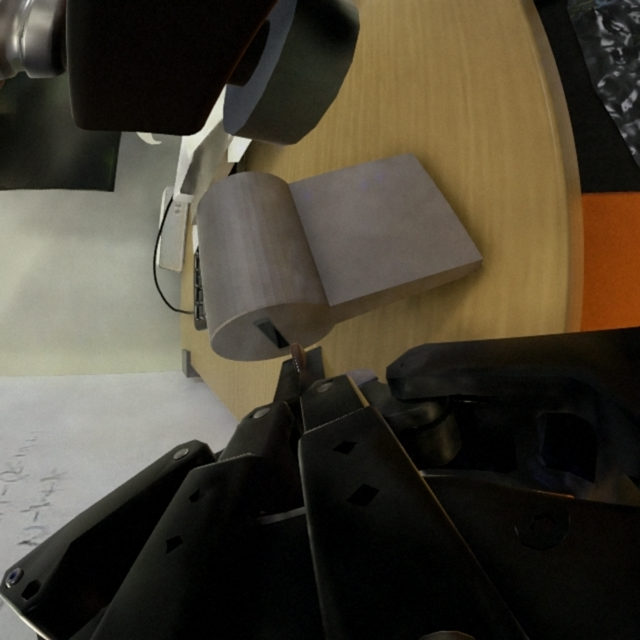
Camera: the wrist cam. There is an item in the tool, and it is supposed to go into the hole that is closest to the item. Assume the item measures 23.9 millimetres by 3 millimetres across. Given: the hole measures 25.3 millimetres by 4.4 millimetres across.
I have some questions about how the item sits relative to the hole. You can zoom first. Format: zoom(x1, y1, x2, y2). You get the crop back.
zoom(230, 260, 350, 380)
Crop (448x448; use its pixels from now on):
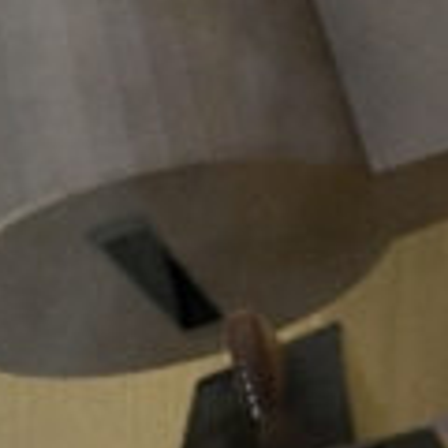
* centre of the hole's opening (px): [167, 285]
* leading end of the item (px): [264, 342]
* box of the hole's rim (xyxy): [98, 226, 225, 332]
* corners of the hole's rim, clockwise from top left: [98, 243], [147, 226], [225, 319], [184, 332]
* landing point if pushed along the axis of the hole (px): [239, 251]
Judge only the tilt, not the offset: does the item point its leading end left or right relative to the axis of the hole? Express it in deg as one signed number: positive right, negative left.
0
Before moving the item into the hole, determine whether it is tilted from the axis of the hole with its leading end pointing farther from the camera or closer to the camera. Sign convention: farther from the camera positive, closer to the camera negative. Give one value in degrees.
+1
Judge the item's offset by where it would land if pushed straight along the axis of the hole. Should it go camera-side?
No.
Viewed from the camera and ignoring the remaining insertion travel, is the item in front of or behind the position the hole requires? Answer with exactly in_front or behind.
in_front
